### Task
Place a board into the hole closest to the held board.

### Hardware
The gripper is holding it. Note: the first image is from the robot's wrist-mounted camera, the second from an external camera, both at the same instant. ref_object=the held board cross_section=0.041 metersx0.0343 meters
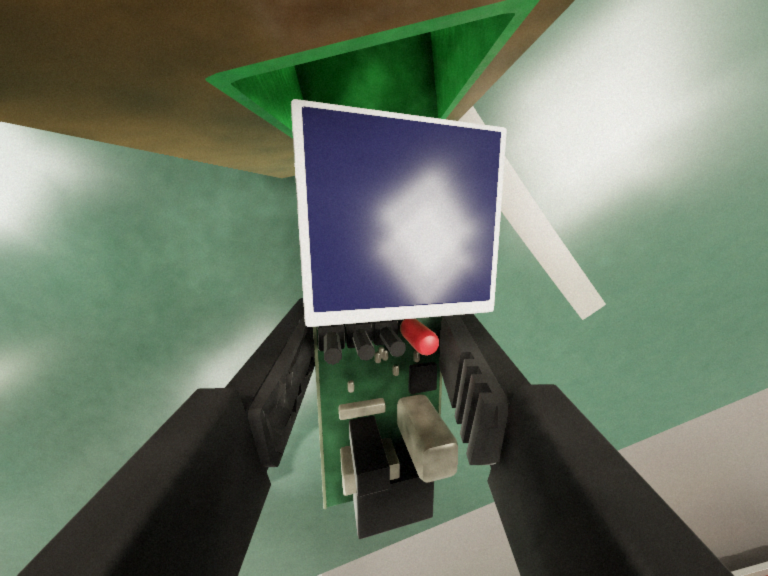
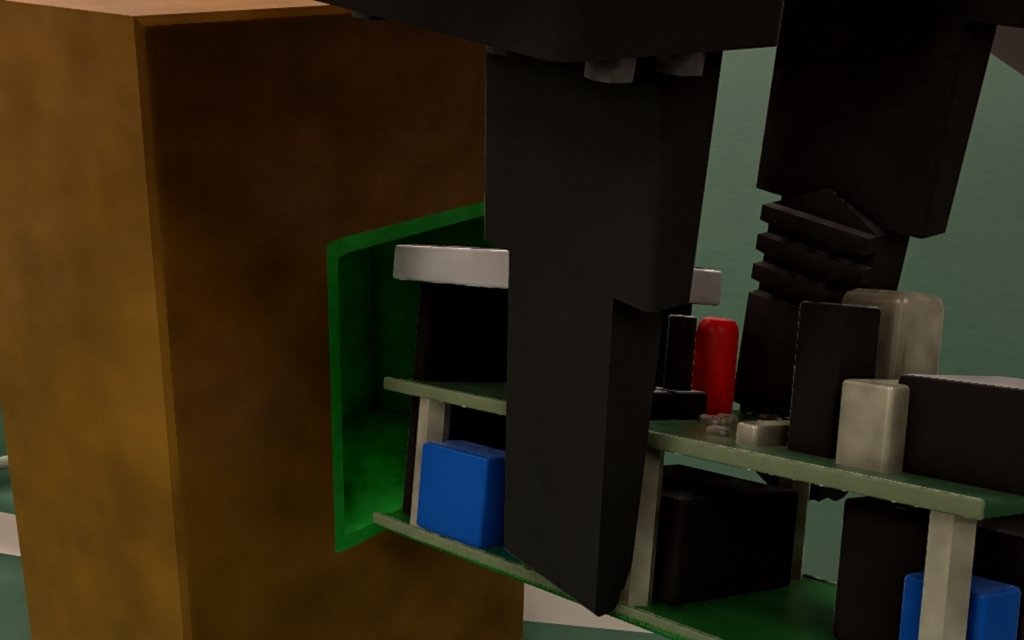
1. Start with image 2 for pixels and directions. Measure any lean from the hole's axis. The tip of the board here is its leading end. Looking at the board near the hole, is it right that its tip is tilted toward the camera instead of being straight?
No
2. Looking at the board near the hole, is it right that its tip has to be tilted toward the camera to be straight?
Yes
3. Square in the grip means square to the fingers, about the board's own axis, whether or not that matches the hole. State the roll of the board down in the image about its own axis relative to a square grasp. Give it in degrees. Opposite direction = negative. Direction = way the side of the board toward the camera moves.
-14
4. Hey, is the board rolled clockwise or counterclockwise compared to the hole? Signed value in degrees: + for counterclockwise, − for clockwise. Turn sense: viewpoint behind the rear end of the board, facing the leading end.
-15
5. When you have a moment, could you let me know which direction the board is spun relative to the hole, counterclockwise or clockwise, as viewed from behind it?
Clockwise
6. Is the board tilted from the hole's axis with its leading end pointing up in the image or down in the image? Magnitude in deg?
Down, 5°
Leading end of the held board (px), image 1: (380, 160)
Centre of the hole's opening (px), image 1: (373, 109)
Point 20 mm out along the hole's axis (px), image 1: (390, 205)
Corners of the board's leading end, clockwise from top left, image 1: (289, 95), (509, 125), (417, 186), (308, 180)
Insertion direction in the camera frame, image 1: [-0.19, -0.92, -0.35]
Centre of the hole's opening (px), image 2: (430, 367)
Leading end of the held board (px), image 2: (476, 384)
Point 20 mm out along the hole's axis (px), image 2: (529, 400)
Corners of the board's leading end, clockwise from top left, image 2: (393, 242), (569, 260), (548, 509), (371, 524)
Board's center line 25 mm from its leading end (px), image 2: (589, 406)
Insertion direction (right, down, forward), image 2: [-0.78, -0.23, 0.59]
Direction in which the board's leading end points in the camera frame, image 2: [-0.64, -0.08, 0.76]
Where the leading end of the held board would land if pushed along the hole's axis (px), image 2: (428, 368)
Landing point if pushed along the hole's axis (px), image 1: (372, 109)
